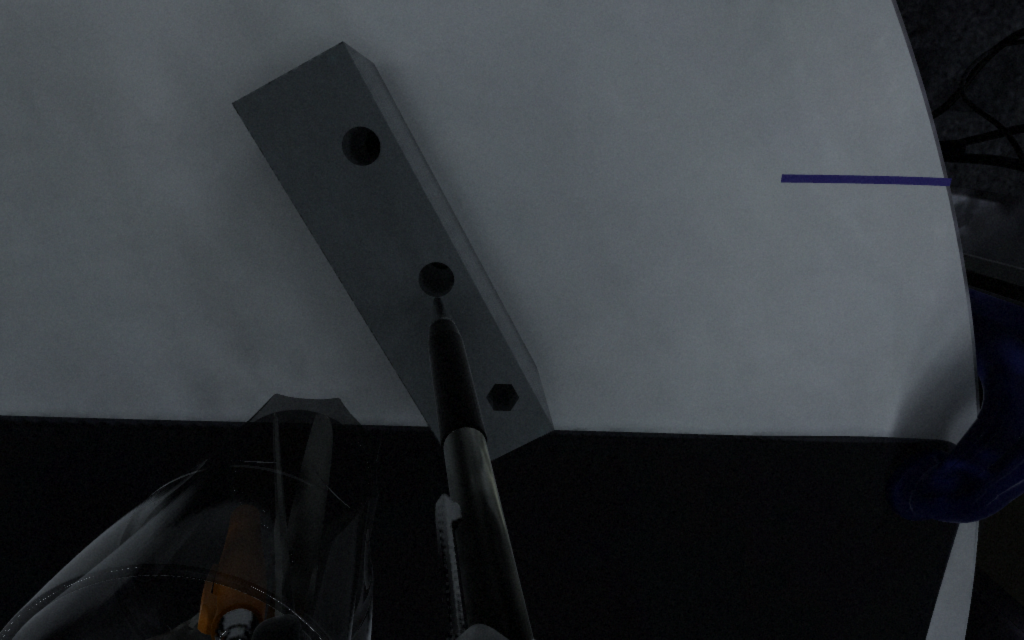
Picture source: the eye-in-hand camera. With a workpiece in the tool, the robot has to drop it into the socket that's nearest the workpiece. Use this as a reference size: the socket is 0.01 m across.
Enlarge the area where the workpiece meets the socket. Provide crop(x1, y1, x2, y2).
crop(390, 220, 500, 330)
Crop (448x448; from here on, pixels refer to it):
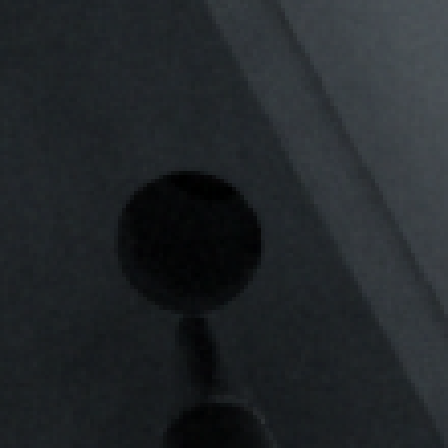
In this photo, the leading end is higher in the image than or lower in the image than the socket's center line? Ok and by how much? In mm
5 mm lower
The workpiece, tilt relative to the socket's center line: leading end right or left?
left
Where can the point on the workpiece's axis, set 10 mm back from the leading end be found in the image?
[203, 388]
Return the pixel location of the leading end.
[192, 328]
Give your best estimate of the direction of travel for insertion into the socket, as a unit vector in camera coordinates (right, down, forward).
[-0.06, -0.28, 0.96]
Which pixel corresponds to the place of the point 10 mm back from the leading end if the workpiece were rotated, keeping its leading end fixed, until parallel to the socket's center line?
[184, 367]
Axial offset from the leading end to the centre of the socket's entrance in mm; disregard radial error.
Unclear when looking along the axis: roughly 0 to 14 mm. A side view would settle it.
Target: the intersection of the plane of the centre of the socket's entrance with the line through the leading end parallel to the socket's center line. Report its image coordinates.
[195, 314]
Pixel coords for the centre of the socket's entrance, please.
[188, 243]
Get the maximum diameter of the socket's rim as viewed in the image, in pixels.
146
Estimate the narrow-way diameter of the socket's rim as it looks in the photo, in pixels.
140
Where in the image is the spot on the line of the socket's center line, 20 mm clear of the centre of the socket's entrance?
[171, 314]
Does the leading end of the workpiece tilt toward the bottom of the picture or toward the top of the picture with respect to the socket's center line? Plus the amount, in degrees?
9 deg up
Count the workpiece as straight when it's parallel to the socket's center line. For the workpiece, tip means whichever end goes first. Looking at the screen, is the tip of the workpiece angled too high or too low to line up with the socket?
Too high
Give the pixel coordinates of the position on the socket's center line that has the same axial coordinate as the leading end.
[185, 255]
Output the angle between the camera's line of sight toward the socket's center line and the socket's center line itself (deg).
13
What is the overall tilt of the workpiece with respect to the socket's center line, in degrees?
11
